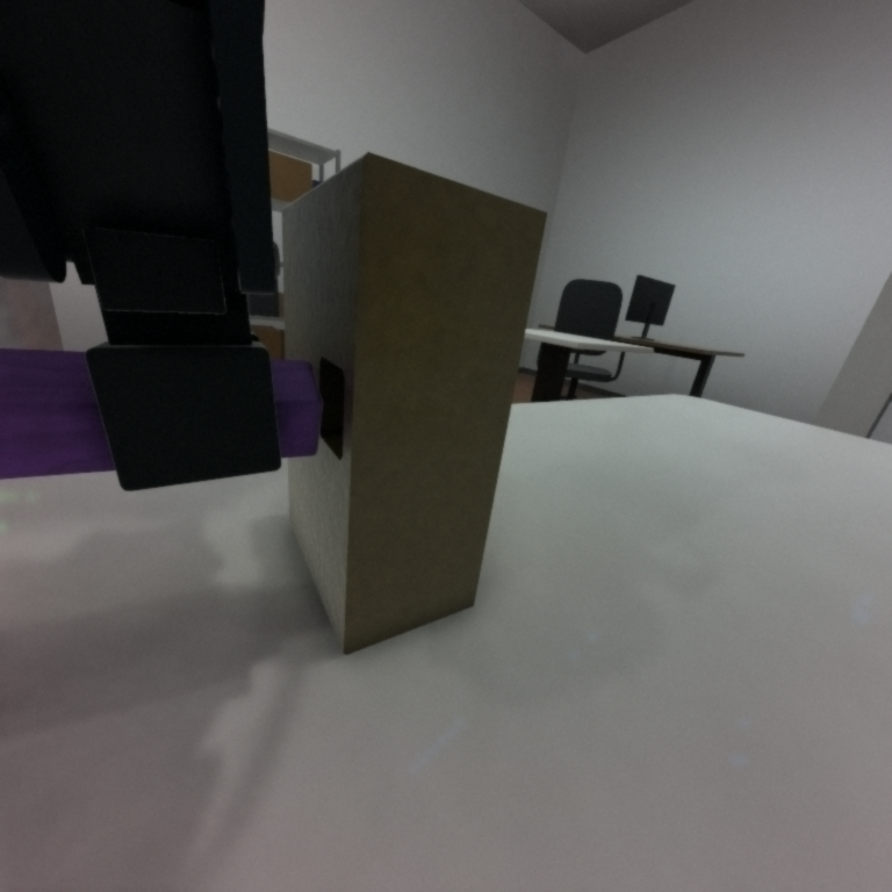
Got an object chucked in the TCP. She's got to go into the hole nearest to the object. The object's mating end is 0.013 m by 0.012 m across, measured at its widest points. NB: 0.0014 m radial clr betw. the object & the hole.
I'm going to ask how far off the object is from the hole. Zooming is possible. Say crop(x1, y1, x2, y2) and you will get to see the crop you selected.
crop(0, 230, 480, 710)
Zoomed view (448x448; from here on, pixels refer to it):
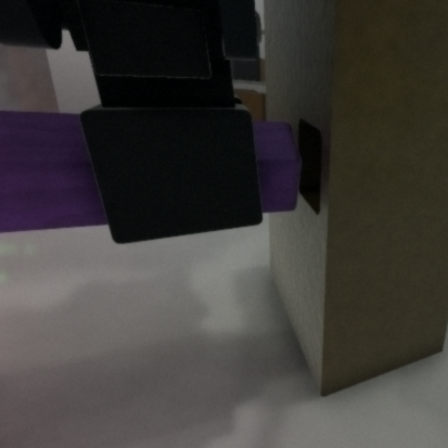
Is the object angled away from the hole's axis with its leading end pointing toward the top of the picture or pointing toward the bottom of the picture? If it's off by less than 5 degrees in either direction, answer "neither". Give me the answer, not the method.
neither
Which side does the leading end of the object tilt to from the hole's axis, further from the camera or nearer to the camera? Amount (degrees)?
Nearer, 3.5 degrees
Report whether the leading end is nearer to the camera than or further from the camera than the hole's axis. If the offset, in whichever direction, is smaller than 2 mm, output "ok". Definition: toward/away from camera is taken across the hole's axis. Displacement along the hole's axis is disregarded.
ok
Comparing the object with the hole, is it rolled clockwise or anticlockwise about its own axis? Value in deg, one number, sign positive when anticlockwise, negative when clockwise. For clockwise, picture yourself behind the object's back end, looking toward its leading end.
-24.4
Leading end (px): (294, 167)
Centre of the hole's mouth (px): (308, 165)
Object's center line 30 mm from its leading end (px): (80, 171)
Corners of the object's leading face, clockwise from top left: (291, 119), (303, 160), (296, 214), (286, 171)
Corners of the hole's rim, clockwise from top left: (298, 116), (322, 131), (319, 218), (298, 191)
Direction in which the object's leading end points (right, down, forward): [0.87, -0.07, 0.48]
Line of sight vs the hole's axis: 74.3 degrees
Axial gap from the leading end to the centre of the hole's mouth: 3 mm
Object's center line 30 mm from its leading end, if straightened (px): (77, 174)
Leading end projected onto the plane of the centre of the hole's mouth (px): (308, 166)
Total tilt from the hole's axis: 3.6 degrees
